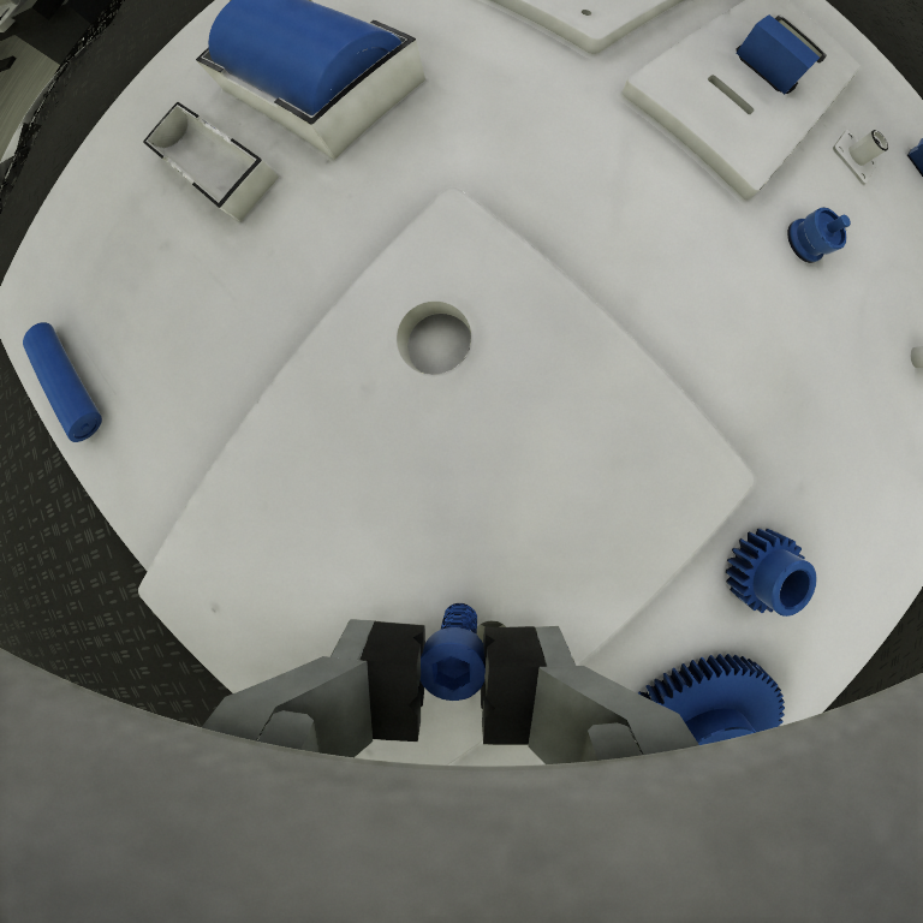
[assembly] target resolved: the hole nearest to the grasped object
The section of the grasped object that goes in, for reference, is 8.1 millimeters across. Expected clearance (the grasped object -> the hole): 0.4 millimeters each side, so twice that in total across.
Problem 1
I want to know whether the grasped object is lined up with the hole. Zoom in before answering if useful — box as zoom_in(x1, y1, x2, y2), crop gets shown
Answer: zoom_in(350, 550, 530, 730)
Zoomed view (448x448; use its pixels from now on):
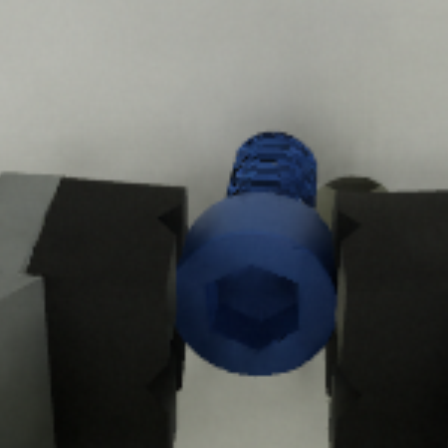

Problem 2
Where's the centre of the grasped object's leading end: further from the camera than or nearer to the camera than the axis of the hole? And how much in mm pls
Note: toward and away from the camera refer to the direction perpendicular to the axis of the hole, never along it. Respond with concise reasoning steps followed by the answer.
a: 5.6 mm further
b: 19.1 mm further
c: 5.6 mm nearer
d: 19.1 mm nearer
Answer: Leading end at (275, 168), hole at (352, 217)
Gap along the axis ≈ 1.5 mm
Pushed straight in, it lands at (277, 161)
Its miss has a component of 49.2 px nearer to the camera
Scale that way ≈ 8.86 px/mm
Offset = 49.2 / 8.86 = 5.6 mm
So: c

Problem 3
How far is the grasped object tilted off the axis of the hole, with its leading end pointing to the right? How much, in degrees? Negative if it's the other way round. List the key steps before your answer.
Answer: Leading end at (275, 168)
20 mm back along its center line: (261, 260)
If it were straight, that would be at (258, 275)
The difference has a component of 1.9 px to the right
At about 12.45 px/mm, that's 1.9 / 12.45 = 0.2 mm
Its back end leans asin(0.2 / 20) = 1° that way, so its leading end points to the left
So: -1

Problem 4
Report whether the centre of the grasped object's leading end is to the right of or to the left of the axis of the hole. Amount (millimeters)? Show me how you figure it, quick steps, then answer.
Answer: Leading end at (275, 168), hole at (352, 217)
Gap along the axis ≈ 1.5 mm
Pushed straight in, it lands at (277, 161)
Its miss has a component of 80.3 px to the left
Scale that way ≈ 10.13 px/mm
Offset = 80.3 / 10.13 = 7.9 mm
So: 7.9 mm left

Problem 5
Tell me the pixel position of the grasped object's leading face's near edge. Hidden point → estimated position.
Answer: (278, 129)

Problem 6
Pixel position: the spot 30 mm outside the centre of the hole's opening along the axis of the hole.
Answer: (348, 400)

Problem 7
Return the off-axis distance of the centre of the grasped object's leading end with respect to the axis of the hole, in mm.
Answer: 9.7
